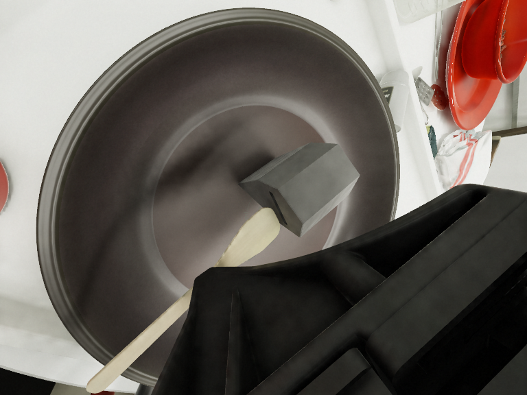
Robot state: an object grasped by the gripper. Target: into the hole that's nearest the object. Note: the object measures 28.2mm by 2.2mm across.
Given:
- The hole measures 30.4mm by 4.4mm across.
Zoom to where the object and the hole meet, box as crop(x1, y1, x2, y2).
crop(140, 150, 330, 340)
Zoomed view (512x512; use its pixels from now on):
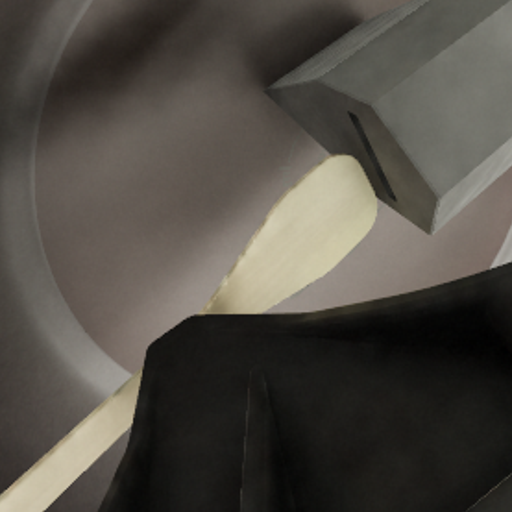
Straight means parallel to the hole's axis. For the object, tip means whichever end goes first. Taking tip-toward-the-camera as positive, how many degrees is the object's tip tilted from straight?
-6 degrees
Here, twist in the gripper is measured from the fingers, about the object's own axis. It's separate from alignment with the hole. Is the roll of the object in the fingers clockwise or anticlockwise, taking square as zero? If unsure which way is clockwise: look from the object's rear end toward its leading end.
Clockwise
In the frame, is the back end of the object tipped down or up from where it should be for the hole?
down
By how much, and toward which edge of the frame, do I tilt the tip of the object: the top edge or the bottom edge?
4° toward the bottom edge
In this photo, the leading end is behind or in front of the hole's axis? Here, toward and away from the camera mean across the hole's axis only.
Behind
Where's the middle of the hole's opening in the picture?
(373, 158)
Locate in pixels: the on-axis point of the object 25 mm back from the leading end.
(299, 242)
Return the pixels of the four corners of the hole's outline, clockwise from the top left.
(346, 110), (356, 114), (398, 203), (388, 196)
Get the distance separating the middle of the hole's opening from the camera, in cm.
12.5 cm
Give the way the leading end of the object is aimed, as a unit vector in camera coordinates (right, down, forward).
[0.71, -0.60, 0.37]
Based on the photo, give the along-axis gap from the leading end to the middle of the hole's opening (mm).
2.2
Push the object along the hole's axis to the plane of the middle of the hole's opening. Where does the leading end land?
(372, 174)
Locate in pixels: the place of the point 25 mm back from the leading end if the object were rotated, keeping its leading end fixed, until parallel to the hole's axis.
(293, 237)
